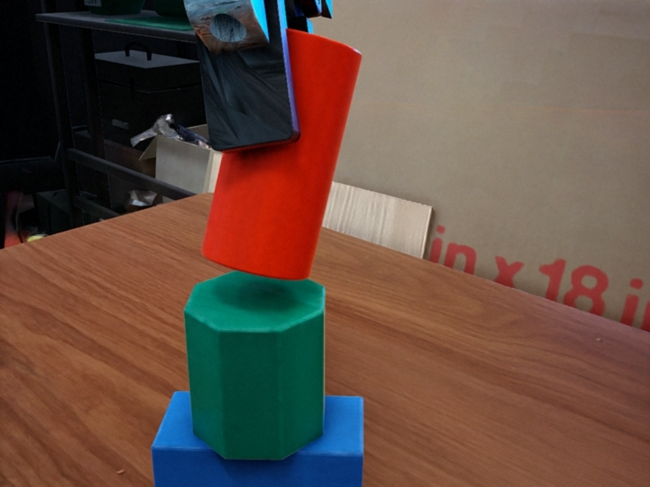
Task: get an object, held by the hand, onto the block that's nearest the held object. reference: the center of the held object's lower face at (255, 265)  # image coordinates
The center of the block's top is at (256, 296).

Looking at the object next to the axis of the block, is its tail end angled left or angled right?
right
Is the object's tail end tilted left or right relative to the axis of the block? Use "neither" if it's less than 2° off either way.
right
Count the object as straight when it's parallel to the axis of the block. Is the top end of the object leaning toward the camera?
No
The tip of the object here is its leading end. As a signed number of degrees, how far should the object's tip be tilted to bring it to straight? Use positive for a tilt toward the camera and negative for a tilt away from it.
-13°
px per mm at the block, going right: 3.7
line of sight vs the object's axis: 80°
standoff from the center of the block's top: 9 mm
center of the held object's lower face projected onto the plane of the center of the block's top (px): (256, 295)
